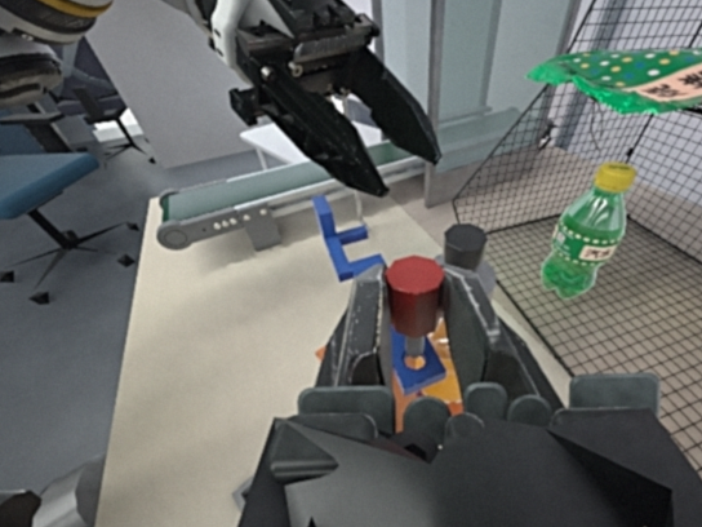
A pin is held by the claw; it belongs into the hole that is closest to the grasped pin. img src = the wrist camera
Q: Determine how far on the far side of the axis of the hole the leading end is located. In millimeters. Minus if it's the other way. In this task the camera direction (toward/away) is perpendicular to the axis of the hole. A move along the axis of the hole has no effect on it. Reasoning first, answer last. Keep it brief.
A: Leading end at [414, 354], hole at [414, 357]
Gap along the axis ≈ 2.5 mm
Pushed straight in, it lands at [414, 357]
Its miss has a component of 0.3 px closer to the camera
Scale that way ≈ 2.32 px/mm
Offset = 0.3 / 2.32 = 0.1 mm
Answer: -0.1
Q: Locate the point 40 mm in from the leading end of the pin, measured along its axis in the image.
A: [414, 277]
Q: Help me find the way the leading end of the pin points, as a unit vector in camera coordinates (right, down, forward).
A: [0.03, 0.78, 0.62]
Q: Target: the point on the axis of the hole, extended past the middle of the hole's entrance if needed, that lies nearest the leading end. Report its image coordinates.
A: [414, 354]
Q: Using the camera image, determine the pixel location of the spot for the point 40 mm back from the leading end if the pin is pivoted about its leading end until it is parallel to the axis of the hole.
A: [415, 284]
